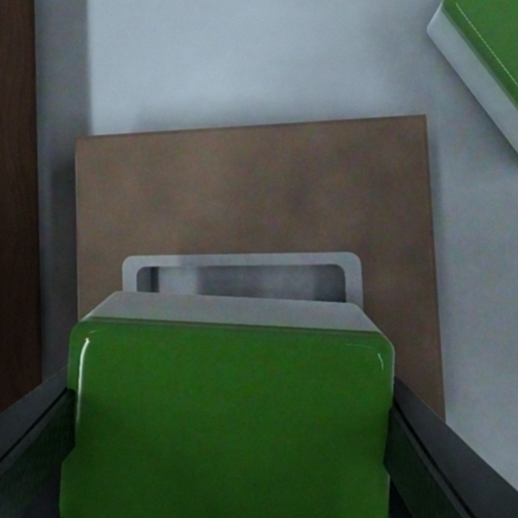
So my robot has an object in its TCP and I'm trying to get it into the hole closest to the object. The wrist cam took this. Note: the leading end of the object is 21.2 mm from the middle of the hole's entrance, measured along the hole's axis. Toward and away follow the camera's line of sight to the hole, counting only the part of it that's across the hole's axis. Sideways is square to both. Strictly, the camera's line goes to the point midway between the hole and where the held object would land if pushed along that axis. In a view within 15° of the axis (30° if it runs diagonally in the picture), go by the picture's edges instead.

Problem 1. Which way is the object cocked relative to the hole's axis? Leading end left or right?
Left
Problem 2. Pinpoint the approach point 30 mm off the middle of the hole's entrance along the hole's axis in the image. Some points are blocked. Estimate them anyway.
[210, 391]
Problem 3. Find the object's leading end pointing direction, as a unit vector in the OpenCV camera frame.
[0.00, 0.04, 1.00]
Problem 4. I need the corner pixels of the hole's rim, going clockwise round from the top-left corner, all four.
[136, 266], [344, 263], [353, 429], [140, 419]
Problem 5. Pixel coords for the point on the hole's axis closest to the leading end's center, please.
[220, 374]
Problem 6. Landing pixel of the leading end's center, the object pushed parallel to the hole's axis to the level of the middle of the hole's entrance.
[247, 352]
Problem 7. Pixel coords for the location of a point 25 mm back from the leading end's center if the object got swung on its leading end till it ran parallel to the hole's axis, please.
[198, 446]
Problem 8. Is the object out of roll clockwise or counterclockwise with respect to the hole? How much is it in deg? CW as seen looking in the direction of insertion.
Clockwise, 5°
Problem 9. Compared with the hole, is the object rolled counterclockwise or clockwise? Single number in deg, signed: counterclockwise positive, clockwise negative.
-5
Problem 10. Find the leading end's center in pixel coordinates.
[230, 385]
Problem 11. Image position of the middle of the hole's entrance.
[239, 344]
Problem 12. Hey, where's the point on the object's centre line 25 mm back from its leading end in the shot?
[226, 450]
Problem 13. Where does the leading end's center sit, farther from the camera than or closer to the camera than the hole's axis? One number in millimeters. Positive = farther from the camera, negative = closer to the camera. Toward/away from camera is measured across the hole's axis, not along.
0.7
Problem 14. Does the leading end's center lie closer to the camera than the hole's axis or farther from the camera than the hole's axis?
Farther
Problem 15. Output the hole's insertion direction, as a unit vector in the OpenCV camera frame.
[0.18, 0.06, 0.98]
